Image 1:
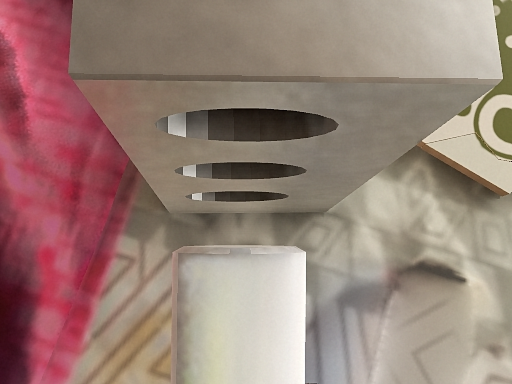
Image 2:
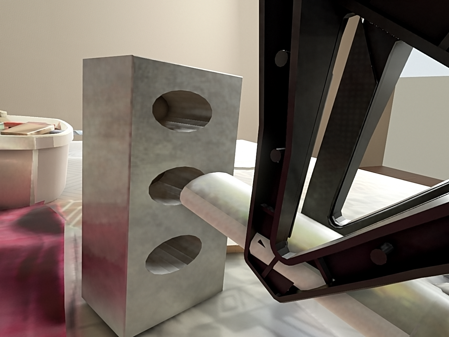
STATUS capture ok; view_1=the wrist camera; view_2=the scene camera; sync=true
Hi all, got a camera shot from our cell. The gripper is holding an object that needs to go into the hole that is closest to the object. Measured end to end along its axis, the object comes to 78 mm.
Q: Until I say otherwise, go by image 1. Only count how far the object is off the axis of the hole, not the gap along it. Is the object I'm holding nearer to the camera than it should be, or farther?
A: It's nearer than it should be.

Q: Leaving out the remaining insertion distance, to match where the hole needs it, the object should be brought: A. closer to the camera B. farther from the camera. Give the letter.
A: B

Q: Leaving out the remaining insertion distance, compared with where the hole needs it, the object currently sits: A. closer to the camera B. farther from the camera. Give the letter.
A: A

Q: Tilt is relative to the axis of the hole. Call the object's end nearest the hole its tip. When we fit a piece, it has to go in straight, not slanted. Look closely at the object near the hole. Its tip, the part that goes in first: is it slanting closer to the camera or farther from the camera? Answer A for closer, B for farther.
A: A

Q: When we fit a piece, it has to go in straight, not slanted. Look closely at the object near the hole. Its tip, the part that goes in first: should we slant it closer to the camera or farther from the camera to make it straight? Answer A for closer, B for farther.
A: B

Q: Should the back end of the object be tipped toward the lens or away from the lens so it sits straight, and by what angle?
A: Toward the lens, 10°
